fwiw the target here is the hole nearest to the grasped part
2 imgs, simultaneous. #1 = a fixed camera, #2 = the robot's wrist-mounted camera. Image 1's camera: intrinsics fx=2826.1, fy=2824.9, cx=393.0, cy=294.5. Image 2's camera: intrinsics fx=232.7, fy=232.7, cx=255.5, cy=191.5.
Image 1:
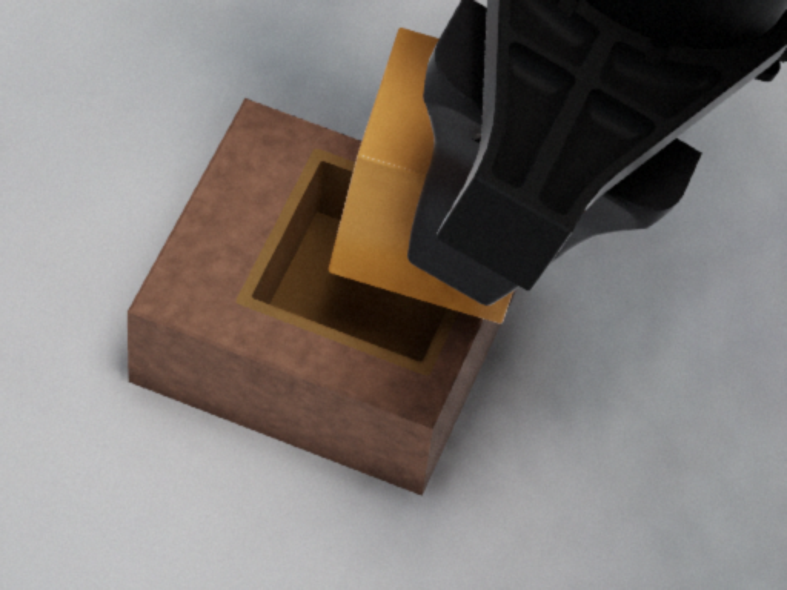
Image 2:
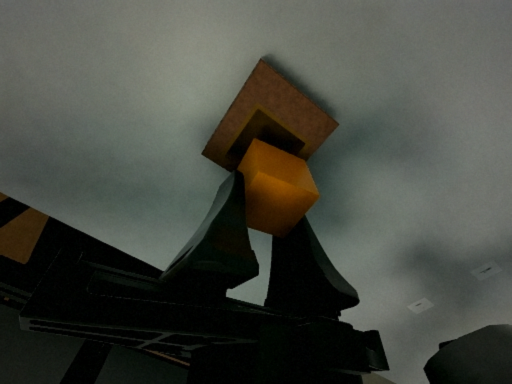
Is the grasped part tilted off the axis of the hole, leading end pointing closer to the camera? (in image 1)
yes
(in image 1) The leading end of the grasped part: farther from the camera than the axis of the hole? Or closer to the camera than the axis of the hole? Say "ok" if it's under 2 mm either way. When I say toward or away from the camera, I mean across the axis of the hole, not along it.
farther
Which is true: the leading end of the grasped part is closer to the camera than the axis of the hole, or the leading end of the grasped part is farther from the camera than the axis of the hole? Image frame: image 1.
farther
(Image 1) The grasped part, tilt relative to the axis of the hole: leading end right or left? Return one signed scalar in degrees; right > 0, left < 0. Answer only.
-6
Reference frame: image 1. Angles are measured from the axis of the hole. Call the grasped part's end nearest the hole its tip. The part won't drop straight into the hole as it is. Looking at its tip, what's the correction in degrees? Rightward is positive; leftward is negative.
+6°
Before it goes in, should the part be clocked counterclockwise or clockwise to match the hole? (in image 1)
clockwise
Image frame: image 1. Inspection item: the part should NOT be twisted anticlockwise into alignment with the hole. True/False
True
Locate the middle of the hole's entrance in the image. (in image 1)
x=370, y=259
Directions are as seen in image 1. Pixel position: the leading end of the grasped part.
x=433, y=233
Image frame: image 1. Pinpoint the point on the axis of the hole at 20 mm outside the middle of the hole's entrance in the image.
x=376, y=208
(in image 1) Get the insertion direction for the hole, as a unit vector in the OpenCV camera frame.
[-0.07, 0.54, 0.84]
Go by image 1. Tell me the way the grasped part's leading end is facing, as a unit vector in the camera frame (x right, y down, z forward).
[-0.18, 0.61, 0.77]
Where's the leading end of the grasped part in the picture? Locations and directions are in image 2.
x=266, y=171
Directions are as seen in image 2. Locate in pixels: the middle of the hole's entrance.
x=264, y=150
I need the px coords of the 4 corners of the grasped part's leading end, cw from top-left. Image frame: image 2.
x=254, y=136, x=305, y=160, x=275, y=200, x=229, y=182
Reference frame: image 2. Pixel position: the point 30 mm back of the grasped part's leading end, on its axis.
x=270, y=198
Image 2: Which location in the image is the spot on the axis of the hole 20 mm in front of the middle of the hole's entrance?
x=265, y=161
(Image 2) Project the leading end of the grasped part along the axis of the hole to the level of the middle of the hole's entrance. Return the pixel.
x=266, y=169
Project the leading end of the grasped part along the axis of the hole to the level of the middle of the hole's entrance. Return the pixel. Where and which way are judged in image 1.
x=431, y=243
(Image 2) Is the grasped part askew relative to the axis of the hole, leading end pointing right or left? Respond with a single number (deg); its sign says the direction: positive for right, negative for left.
-3
